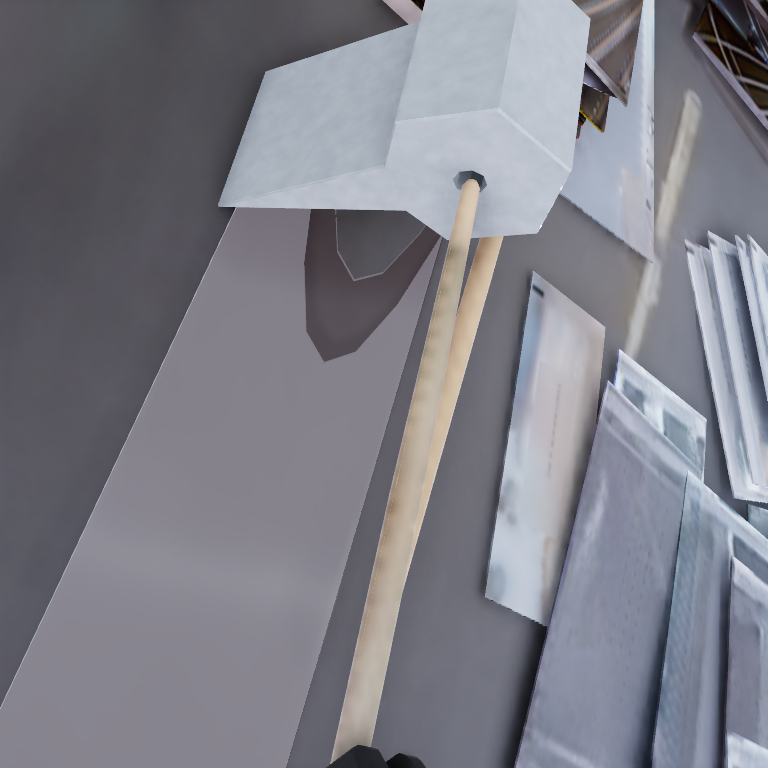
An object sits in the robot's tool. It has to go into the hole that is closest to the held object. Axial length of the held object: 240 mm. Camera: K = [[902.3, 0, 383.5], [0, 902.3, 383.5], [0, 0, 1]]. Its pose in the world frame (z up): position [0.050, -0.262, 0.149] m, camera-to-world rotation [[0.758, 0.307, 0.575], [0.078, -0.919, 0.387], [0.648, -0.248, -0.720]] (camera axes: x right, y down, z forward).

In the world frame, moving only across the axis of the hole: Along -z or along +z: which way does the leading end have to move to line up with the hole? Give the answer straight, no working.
-z

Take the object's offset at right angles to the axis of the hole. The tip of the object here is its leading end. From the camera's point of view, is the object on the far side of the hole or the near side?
The near side

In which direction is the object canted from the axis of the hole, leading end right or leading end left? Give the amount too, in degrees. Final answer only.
right, 1°

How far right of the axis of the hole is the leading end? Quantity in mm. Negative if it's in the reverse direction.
0.4

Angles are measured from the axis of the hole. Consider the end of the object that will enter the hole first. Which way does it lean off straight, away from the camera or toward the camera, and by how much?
Toward the camera, 8°

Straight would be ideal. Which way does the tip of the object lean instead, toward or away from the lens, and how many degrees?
Toward the lens, 8°

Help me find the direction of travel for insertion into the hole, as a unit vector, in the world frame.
[0.15, 0.99, 0.00]

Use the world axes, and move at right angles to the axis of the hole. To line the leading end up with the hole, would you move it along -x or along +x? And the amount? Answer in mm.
+x, 1.2 mm

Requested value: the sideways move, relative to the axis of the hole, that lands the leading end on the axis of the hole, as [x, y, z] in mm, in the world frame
[1.2, -0.2, -2.1]

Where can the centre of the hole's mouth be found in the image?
(470, 182)

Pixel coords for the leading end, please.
(472, 182)

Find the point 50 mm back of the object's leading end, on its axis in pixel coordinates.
(417, 439)

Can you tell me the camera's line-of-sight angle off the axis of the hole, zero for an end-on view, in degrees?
49°

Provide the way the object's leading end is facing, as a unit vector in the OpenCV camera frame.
[0.21, -0.91, 0.35]

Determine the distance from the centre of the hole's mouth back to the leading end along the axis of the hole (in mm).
2.0 mm

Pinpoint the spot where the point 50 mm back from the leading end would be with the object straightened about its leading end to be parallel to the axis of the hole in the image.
(426, 425)
